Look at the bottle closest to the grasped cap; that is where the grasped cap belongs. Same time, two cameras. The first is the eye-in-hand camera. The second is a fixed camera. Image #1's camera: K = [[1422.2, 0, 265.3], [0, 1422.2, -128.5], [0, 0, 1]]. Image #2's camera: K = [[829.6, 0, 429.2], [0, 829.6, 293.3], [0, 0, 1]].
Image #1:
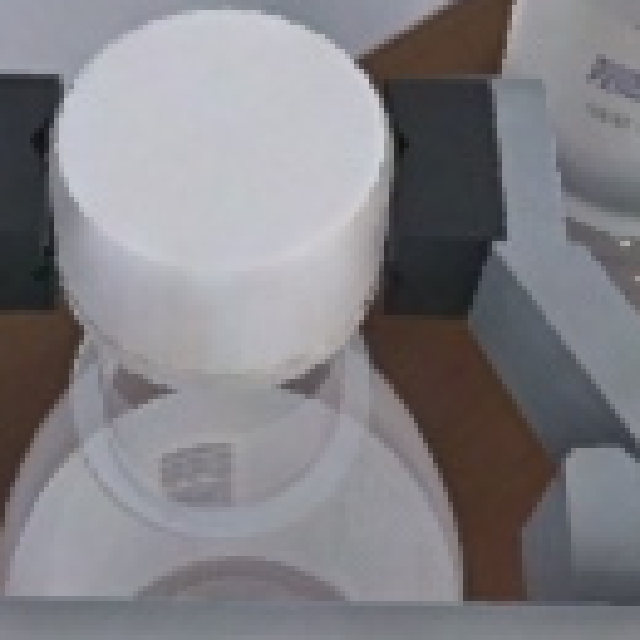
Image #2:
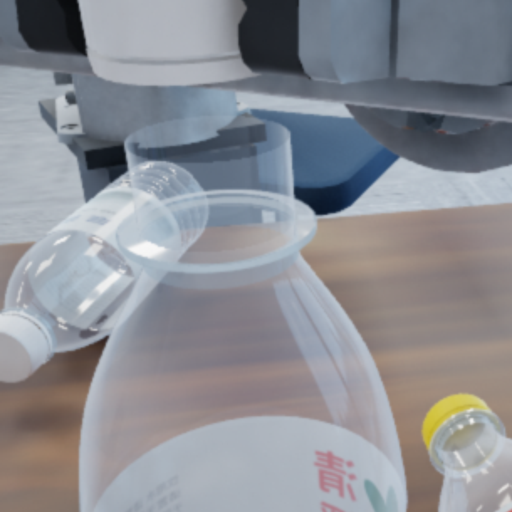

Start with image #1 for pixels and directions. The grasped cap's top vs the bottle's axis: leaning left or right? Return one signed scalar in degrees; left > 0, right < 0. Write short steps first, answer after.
Lower end at (221, 246)
10 mm back along its center line: (221, 183)
If it were straight, that would be at (219, 186)
The difference has a component of 2.4 px right
At about 10.9 px/mm, that's 2.4 / 10.9 = 0.2 mm
Its top leans asin(0.2 / 10) = 1° that way, so its lower end points left
Answer: -1
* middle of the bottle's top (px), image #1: (221, 381)
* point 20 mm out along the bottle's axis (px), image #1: (217, 284)
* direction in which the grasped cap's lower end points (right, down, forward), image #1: [-0.02, 0.75, 0.66]
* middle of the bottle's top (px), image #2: (218, 219)
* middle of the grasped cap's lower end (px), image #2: (197, 60)
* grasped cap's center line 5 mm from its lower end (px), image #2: (192, 27)
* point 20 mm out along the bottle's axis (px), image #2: (205, 103)
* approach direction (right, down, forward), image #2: [-0.01, 0.89, 0.46]
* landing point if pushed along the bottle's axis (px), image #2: (215, 219)
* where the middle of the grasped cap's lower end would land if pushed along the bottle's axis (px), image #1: (226, 380)
